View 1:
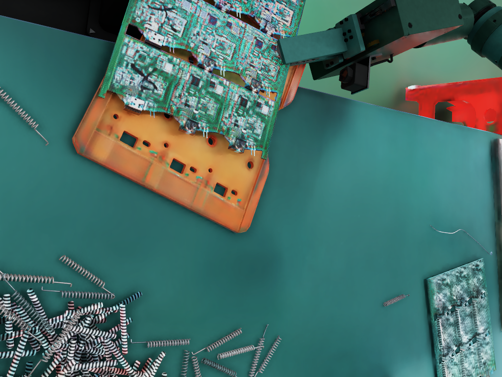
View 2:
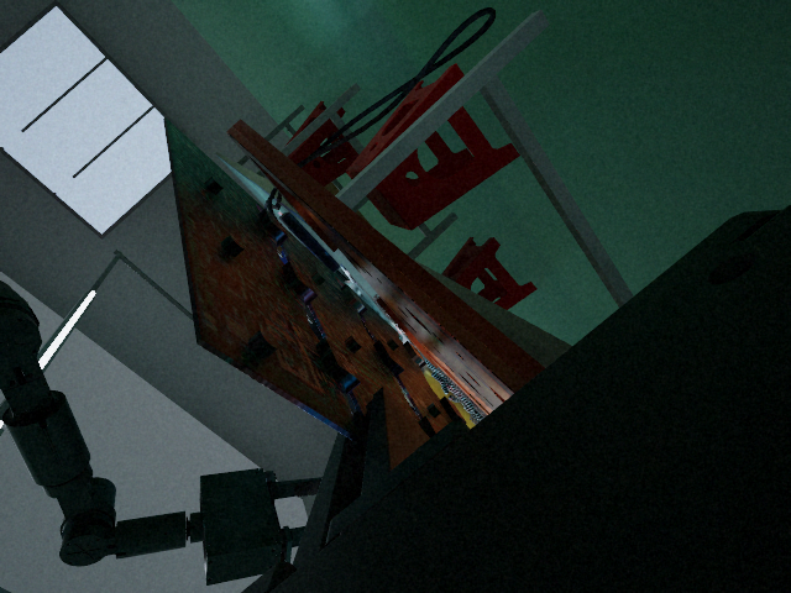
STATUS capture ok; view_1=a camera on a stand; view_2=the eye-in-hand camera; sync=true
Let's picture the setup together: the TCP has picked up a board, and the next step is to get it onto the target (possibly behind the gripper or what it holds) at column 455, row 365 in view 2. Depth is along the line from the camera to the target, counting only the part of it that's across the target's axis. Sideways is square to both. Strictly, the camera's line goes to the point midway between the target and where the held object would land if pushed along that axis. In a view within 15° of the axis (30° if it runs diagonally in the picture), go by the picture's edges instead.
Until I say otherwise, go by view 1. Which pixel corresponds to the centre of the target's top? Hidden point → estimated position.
[212, 90]
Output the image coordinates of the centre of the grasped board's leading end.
[217, 52]
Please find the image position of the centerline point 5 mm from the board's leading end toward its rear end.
[220, 50]
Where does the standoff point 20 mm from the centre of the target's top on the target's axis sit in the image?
[223, 84]
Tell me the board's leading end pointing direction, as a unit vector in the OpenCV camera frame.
[-0.45, 0.05, 0.89]
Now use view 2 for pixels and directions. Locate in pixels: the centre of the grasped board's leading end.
[376, 347]
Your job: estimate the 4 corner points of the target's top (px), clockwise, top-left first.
[250, 148], [545, 409], [632, 554], [427, 352]
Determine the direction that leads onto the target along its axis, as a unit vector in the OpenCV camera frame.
[0.72, -0.69, 0.07]
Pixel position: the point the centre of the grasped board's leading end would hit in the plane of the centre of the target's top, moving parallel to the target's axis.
[409, 315]
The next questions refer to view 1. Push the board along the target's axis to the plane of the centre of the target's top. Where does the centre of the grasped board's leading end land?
[207, 58]
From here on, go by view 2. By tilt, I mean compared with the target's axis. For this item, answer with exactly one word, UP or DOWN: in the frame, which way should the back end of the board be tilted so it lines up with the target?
DOWN
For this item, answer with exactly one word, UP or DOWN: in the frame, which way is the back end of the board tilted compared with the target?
UP
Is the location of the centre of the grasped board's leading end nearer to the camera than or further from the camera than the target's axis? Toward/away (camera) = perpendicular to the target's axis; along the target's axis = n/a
Nearer
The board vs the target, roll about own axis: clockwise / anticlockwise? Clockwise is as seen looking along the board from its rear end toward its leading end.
Anticlockwise
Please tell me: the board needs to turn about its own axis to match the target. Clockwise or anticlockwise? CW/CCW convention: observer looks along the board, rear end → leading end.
Clockwise
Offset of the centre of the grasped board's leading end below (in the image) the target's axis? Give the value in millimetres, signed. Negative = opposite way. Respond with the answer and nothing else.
-28.6
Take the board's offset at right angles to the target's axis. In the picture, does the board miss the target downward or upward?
It misses upward in the picture.
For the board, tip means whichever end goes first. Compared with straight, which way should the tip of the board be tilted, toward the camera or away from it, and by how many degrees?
Away from the camera, 8.1°
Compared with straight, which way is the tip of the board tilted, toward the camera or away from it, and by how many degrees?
Toward the camera, 8.1°
